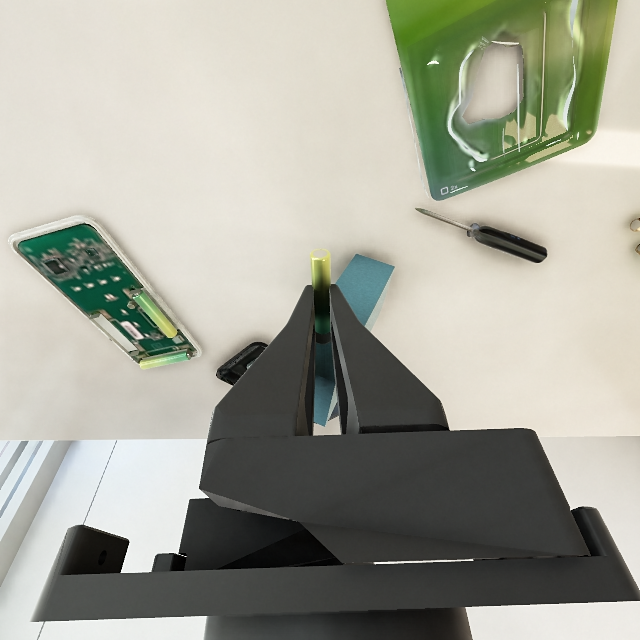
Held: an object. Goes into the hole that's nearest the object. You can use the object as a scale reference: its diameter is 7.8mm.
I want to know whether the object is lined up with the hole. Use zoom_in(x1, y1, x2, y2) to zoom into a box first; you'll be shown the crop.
zoom_in(260, 260, 360, 360)
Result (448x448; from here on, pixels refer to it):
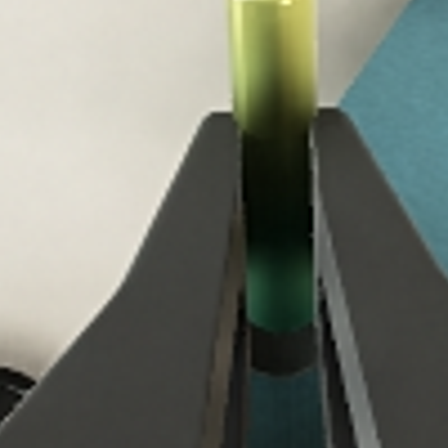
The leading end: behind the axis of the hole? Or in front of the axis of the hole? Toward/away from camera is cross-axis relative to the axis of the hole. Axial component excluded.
Behind
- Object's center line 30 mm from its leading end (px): (273, 80)
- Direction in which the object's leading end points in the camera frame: [0.03, 0.72, 0.70]
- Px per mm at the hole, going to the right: 9.7
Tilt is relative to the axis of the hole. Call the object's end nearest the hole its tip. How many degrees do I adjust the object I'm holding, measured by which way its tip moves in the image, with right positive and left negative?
-8°
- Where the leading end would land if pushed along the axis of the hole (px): (280, 324)
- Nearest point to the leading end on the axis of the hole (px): (277, 329)
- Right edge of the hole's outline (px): (321, 347)
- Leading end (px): (282, 313)
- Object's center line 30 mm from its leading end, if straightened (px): (319, 84)
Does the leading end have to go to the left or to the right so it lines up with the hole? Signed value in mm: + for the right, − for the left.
-0.2
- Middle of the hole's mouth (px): (276, 340)
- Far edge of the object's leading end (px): (286, 286)
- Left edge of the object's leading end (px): (244, 310)
